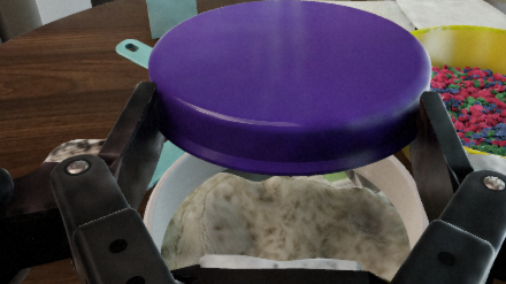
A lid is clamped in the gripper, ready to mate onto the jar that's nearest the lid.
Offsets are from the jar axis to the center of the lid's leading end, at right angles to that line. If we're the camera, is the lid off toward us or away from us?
away from us
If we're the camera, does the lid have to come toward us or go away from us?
toward us
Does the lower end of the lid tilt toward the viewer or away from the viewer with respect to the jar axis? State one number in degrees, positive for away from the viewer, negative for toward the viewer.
-4
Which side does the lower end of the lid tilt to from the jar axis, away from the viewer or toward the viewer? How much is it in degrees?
4° toward
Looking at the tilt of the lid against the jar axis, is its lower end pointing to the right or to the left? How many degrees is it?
0°
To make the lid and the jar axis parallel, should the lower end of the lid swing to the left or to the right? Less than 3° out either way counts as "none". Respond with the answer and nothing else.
none
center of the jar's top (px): [287, 201]
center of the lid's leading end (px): [289, 85]
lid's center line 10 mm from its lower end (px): [289, 59]
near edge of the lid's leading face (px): [286, 177]
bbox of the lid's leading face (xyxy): [147, 29, 431, 177]
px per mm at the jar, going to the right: 3.2
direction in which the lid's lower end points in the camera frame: [-0.01, 0.87, 0.49]
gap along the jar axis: 23 mm
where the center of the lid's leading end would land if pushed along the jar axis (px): [288, 136]
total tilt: 4°
